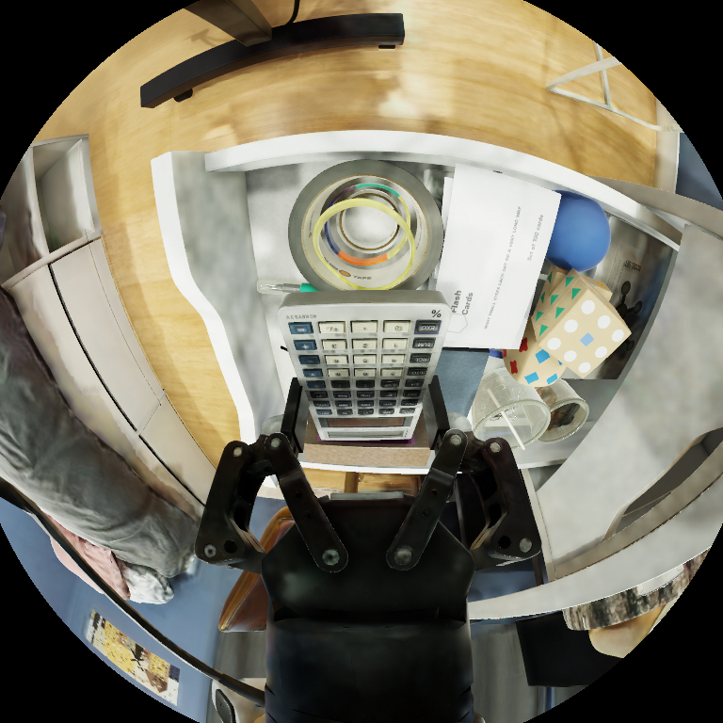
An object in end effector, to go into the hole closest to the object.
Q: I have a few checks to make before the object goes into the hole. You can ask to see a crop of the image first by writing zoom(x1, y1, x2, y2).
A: zoom(190, 240, 480, 530)
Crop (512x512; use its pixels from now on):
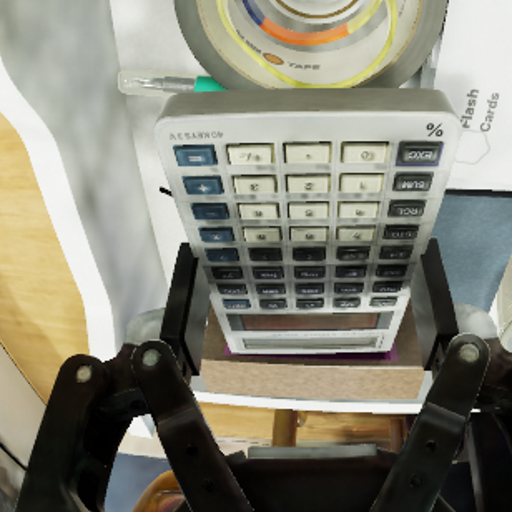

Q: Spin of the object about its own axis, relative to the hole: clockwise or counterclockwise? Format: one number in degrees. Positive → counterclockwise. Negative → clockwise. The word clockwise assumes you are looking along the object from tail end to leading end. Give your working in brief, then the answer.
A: Across its leading end, its midline runs from [232, 342] to [388, 339]
Matched to the hole, that would run from [233, 338] to [388, 343]
So it's rolled about 3° counterclockwise
So: 3

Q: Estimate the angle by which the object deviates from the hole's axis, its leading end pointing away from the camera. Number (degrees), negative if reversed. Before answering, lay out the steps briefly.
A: If it were straight, the object would be seen about 37° from end-on
It's seen about 23° from end-on
Its tail end leans 37 - 23 = 14° closer to the camera, so its leading end points farther from the camera
So: 14
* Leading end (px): [310, 342]
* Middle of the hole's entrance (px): [310, 347]
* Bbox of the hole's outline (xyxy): [231, 333, 390, 359]
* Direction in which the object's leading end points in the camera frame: [0.02, 0.61, 0.79]
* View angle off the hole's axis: 37 deg
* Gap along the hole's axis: 3.7 mm
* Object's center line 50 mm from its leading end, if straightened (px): [311, 260]
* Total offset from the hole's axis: 0.3 mm
